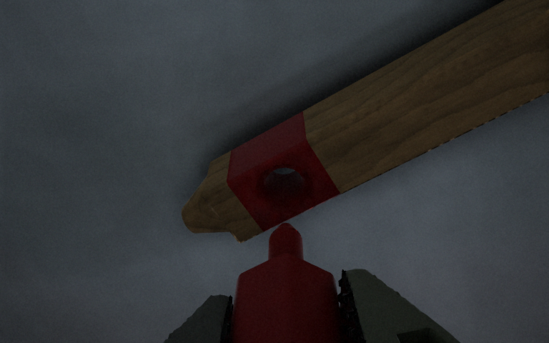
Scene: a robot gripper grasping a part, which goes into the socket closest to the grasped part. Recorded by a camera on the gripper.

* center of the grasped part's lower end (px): (285, 228)
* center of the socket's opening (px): (284, 189)
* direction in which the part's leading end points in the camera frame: [0.02, -0.43, 0.90]
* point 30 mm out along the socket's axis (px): (288, 284)
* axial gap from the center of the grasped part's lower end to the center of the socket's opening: 5.0 mm
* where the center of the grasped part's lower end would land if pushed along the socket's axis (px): (285, 215)
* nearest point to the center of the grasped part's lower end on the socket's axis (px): (285, 202)
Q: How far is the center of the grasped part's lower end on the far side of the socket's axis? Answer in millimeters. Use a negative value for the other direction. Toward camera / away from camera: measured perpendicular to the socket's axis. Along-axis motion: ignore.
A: 6.8
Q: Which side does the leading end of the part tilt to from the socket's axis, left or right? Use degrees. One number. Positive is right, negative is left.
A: 1
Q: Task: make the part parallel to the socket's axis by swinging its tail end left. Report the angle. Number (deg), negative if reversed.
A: -1
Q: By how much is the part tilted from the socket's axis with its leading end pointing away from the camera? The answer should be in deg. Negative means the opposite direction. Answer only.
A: 5
